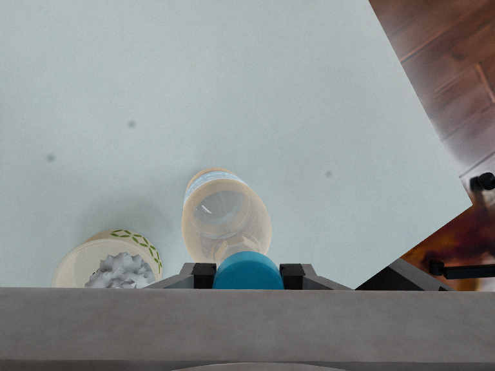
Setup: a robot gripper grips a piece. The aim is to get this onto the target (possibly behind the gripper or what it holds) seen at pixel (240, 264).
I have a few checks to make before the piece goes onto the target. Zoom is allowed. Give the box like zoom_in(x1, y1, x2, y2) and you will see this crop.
zoom_in(190, 220, 320, 350)
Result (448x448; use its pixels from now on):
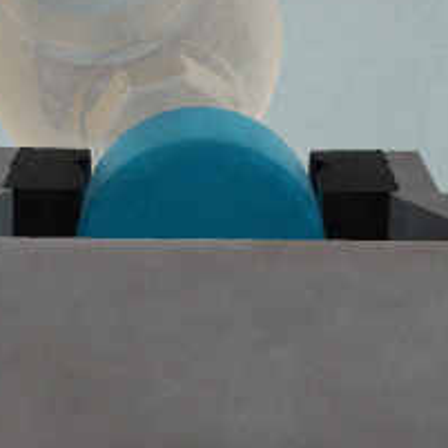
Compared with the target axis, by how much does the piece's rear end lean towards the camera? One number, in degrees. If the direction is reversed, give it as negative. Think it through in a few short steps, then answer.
Leading end at (199, 215)
10 mm back along its center line: (200, 248)
If it were straight, that would be at (211, 249)
The difference has a component of 5.0 px closer to the camera
At about 7.46 px/mm, that's 5.0 / 7.46 = 0.7 mm
Its rear end leans asin(0.7 / 10) = 4° that way, so its leading end points farther from the camera
=> 4
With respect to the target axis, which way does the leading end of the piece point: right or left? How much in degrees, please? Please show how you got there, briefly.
Leading end at (199, 215)
10 mm back along its center line: (200, 248)
If it were straight, that would be at (211, 249)
The difference has a component of 10.4 px left
At about 8.08 px/mm, that's 10.4 / 8.08 = 1.3 mm
Its rear end leans asin(1.3 / 10) = 7° that way, so its leading end points right
=> 7° right
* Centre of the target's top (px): (173, 154)
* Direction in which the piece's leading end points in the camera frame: [-0.01, -0.12, 0.99]
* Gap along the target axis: 22.2 mm
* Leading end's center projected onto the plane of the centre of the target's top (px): (176, 154)
